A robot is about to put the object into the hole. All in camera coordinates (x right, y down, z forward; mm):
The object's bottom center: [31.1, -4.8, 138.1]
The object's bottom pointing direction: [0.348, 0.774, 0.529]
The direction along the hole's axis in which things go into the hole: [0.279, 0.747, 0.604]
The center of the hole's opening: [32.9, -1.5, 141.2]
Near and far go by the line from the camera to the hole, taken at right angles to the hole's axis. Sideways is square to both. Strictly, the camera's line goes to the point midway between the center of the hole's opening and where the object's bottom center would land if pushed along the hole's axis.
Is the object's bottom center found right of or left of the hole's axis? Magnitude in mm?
0.4 mm left
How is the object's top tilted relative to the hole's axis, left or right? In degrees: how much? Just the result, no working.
4.4° left
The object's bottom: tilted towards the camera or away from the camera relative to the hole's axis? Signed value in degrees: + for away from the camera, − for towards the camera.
-4.1
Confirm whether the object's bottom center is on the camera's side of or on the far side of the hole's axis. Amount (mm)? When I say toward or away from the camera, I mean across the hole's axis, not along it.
0.4 mm to the camera's side
